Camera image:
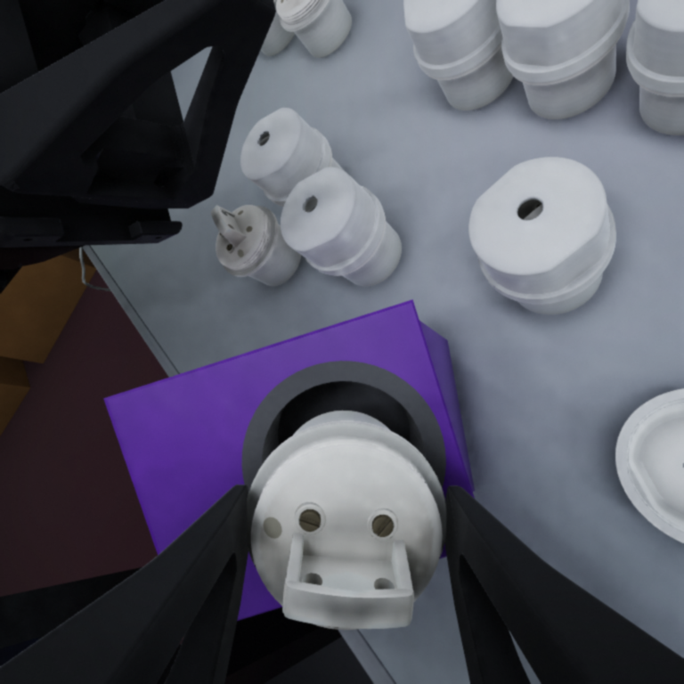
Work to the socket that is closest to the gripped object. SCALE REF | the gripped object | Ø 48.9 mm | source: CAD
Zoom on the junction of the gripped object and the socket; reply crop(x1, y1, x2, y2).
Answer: crop(140, 260, 540, 660)
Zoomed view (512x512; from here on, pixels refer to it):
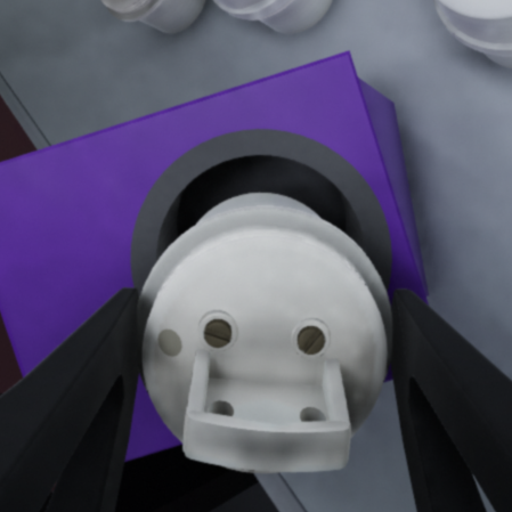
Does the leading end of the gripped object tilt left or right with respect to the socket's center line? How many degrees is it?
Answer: left, 1.3°
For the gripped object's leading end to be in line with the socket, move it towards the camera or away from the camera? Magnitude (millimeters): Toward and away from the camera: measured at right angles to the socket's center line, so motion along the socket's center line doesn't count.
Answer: towards, 3 mm
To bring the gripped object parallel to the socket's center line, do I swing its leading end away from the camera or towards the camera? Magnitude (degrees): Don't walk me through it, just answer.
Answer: away, 1.4°
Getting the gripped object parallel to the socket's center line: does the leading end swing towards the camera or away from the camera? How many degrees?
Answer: away, 1.4°
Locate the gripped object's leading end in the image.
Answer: x=260, y=271
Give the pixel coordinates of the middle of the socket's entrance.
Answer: x=261, y=259
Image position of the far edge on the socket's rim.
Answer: x=260, y=361
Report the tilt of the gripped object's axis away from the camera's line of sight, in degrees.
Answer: 21.1°
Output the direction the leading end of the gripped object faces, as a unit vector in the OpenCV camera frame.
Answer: [-0.01, -0.07, 1.00]
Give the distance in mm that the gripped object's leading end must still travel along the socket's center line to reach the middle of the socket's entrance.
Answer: 1 mm
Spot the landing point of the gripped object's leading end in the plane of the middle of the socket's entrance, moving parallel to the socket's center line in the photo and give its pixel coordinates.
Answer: x=260, y=269
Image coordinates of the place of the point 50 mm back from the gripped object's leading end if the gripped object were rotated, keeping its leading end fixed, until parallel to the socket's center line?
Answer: x=259, y=383
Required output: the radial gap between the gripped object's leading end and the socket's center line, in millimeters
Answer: 3 mm
